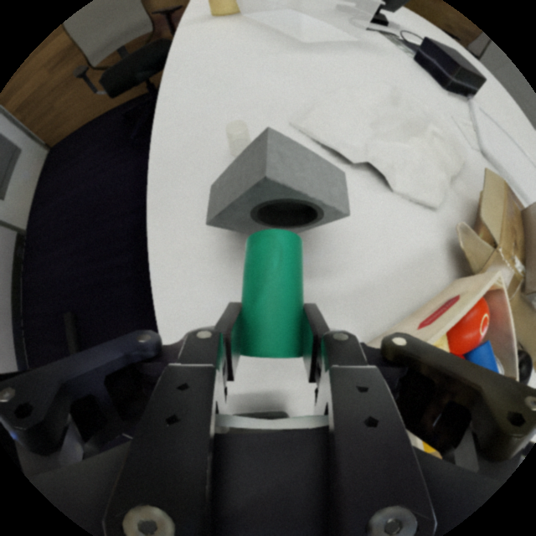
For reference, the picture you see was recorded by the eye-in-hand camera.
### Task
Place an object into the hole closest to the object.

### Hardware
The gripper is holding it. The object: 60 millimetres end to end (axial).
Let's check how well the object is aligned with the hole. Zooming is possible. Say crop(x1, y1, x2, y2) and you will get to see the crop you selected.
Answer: crop(140, 130, 430, 420)
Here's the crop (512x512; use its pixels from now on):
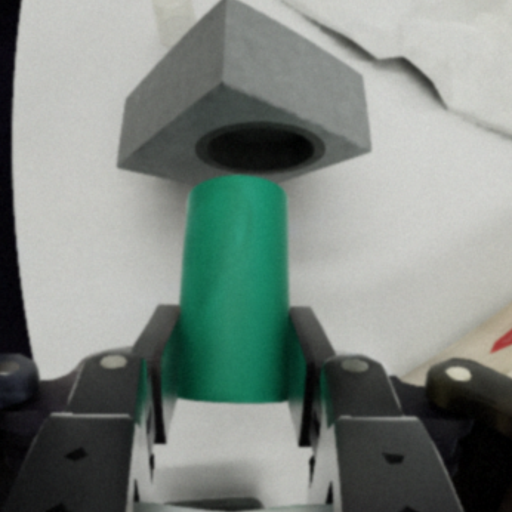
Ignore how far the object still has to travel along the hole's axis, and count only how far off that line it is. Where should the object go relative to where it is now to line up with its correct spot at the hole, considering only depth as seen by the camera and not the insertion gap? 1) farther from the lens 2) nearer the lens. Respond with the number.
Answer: 1
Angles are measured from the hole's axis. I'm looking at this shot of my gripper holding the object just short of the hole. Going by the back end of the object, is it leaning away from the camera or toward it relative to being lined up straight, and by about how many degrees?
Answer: Toward the camera, 10°
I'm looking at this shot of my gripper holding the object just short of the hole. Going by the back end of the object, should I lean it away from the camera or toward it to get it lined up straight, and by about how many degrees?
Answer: Away from the camera, 10°
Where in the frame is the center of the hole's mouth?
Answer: (259, 152)
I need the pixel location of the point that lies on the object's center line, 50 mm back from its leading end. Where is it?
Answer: (233, 364)
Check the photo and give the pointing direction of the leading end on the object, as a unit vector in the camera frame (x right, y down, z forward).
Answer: [0.03, -0.94, 0.35]
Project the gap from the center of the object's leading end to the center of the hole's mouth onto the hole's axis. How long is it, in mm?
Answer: 18.5 mm
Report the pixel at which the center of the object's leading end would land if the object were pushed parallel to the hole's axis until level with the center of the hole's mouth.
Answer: (239, 144)
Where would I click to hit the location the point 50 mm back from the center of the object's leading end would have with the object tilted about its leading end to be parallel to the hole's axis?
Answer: (233, 362)
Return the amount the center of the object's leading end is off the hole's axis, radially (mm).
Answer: 9.1 mm
